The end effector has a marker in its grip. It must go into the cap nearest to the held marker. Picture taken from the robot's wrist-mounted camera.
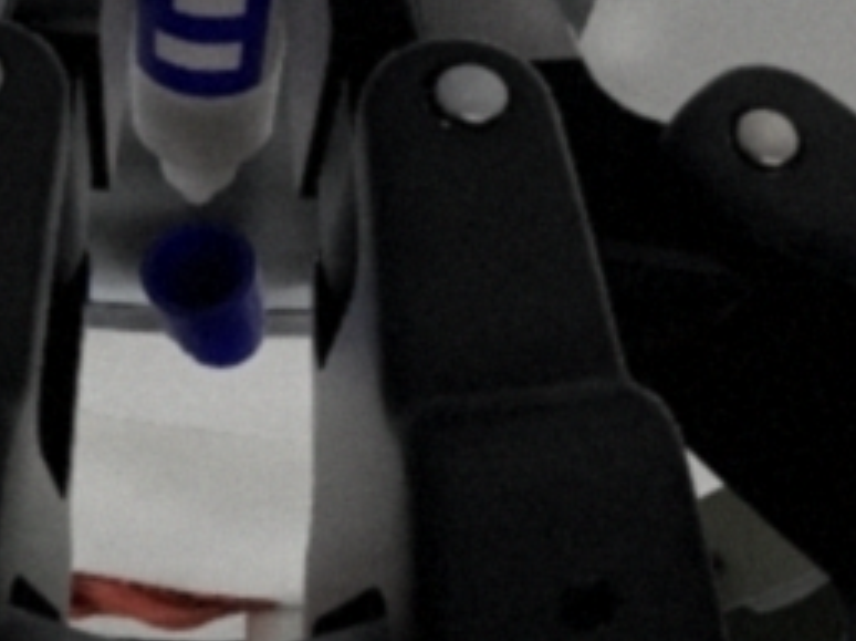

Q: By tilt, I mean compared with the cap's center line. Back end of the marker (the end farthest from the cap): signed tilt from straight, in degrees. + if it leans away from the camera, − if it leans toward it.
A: -4°

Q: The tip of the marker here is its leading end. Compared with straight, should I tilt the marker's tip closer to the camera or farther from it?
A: Closer to the camera.

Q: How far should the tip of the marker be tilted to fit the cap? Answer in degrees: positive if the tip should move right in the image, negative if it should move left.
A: +11°

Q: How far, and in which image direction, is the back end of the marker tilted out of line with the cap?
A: 11° to the right
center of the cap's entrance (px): (197, 268)
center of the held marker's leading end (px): (197, 192)
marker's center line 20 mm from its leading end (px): (203, 107)
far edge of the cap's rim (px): (185, 231)
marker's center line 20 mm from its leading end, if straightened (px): (170, 105)
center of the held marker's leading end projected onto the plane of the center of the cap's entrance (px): (220, 264)
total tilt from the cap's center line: 12 degrees
